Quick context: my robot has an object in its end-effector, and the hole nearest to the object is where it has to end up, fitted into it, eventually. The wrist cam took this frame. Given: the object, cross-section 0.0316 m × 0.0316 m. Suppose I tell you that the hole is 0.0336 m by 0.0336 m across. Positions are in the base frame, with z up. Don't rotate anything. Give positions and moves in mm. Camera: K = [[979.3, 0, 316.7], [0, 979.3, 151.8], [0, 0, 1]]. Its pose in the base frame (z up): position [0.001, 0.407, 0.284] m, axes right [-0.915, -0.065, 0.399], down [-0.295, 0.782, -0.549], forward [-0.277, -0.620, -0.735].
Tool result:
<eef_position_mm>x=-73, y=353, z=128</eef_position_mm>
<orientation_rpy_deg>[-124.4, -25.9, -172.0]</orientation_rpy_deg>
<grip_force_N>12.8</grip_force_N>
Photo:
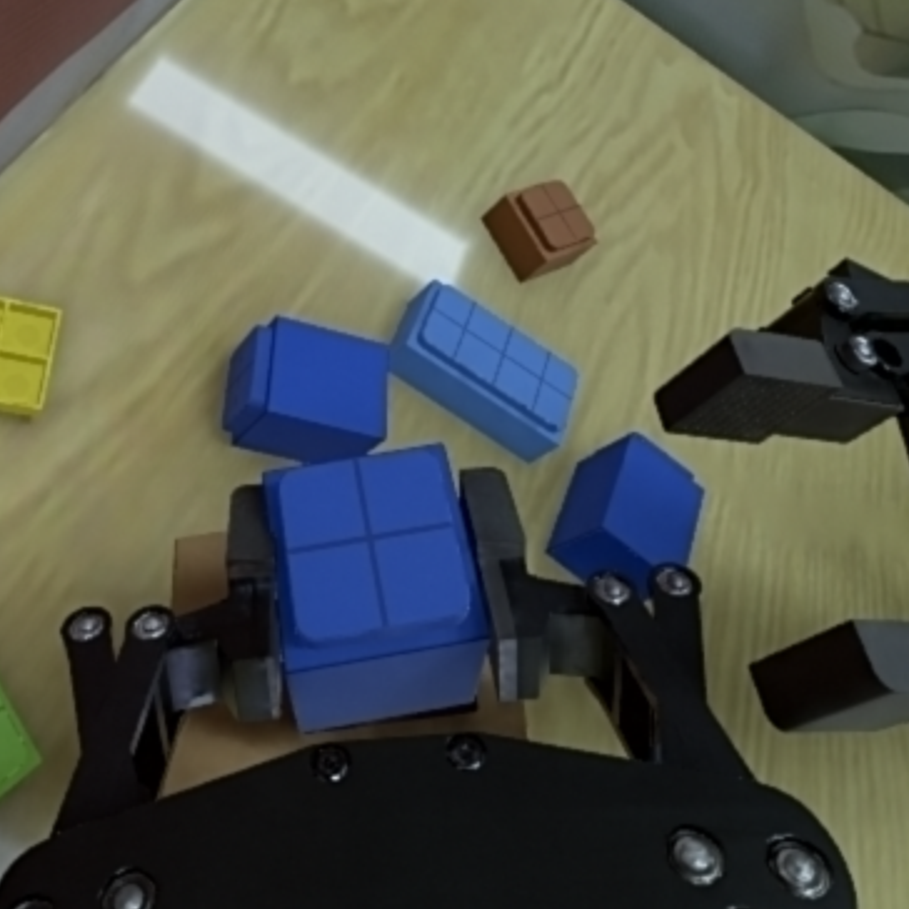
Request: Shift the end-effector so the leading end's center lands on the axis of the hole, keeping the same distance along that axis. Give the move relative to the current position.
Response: x=0, y=-4, z=-1

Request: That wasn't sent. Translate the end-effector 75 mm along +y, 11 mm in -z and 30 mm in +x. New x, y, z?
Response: x=-43, y=428, z=117
